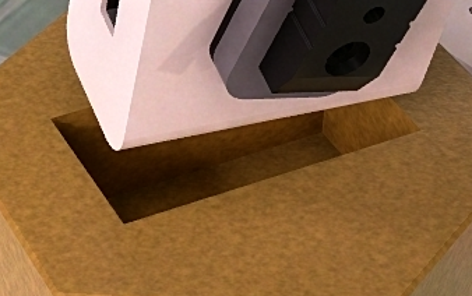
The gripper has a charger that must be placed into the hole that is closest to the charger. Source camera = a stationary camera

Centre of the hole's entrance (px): (233, 124)
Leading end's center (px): (237, 75)
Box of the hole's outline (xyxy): [50, 35, 421, 224]
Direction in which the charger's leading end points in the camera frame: [-0.09, 0.56, 0.82]
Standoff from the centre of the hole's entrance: 0.010 m
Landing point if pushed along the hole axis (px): (235, 123)
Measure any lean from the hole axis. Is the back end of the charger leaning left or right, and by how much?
Right, 8°
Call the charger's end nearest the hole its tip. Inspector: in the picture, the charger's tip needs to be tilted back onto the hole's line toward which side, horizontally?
Right
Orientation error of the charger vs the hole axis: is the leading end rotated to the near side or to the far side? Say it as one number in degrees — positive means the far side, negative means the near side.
9
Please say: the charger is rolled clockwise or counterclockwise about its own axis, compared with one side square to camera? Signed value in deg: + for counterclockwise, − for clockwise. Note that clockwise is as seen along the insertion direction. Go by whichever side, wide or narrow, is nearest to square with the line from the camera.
33
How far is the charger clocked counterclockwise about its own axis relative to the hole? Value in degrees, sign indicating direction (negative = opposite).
-4
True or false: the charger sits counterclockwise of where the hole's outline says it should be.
False.
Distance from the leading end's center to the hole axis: 0.000 m
